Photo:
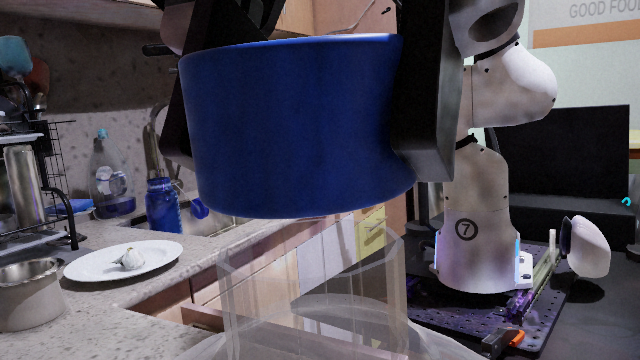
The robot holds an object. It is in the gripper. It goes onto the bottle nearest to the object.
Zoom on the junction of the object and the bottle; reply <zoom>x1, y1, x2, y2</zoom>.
<zoom>110, 10, 460, 360</zoom>
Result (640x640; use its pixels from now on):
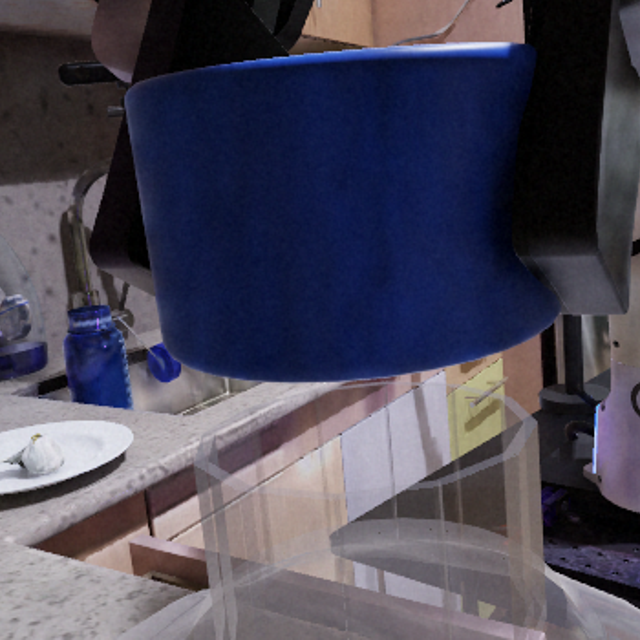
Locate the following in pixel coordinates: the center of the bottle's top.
(365, 428)
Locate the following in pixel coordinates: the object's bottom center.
(364, 322)
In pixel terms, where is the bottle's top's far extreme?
(362, 382)
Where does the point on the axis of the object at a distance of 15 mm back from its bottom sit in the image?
(350, 182)
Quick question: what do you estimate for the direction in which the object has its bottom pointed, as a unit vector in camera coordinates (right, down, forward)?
[0.09, 0.97, 0.23]
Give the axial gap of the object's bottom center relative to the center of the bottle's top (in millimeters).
11.1
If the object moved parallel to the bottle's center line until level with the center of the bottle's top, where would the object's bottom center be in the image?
(372, 420)
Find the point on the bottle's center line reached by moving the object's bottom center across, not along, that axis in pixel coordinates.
(356, 327)
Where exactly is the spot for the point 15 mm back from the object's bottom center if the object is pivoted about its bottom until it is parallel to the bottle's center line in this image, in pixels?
(352, 181)
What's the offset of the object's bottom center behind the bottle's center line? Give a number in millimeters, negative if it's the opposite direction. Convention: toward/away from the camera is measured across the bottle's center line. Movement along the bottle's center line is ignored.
2.3
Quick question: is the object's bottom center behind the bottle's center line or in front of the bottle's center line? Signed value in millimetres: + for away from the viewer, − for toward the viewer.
2.3
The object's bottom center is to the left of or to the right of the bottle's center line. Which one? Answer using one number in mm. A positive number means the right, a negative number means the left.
0.9
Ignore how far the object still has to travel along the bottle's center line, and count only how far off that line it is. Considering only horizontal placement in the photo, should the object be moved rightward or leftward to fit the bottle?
It should be moved leftward.
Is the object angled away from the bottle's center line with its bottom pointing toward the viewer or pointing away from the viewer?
Away
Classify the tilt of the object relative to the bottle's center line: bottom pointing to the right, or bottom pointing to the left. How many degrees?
0.9° right
